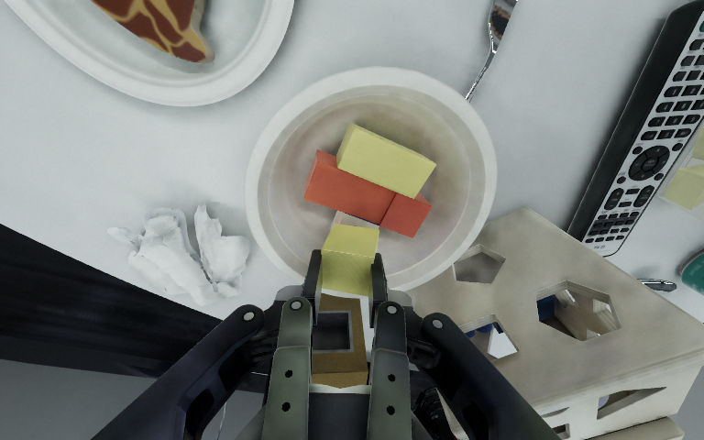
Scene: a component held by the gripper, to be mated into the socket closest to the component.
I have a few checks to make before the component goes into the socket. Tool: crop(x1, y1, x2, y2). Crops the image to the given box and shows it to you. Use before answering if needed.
crop(230, 210, 400, 380)
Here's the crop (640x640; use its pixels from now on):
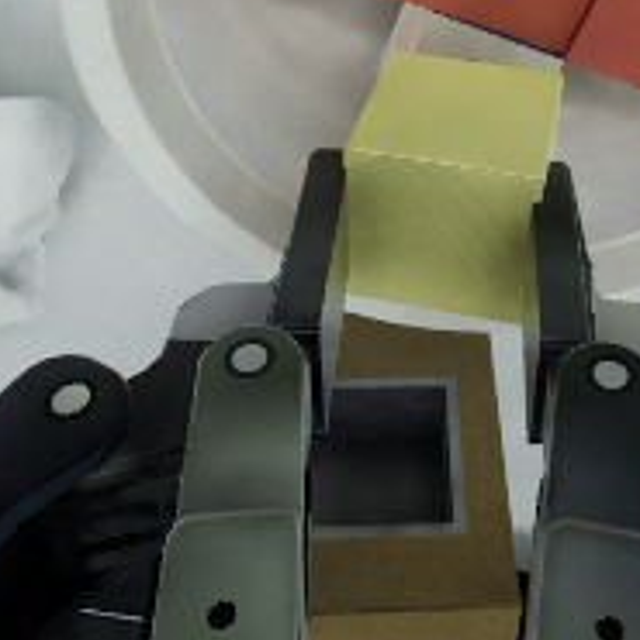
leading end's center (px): [452, 249]
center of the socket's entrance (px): [371, 451]
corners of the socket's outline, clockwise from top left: [299, 388], [445, 385], [454, 523], [285, 528]
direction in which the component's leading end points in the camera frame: [-0.05, 0.87, 0.50]
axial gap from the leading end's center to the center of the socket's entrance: 0.0566 m
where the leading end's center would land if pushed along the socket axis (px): [439, 453]
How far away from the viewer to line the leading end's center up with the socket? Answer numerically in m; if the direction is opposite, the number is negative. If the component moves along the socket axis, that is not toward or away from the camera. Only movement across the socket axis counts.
0.0003
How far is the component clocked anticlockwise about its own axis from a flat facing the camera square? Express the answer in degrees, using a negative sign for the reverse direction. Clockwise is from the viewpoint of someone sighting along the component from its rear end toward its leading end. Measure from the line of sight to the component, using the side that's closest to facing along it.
-9
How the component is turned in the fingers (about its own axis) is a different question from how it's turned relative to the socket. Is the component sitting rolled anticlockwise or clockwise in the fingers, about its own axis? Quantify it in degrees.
clockwise, 10 degrees
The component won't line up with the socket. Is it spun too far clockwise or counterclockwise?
It's spun 15° too far clockwise.
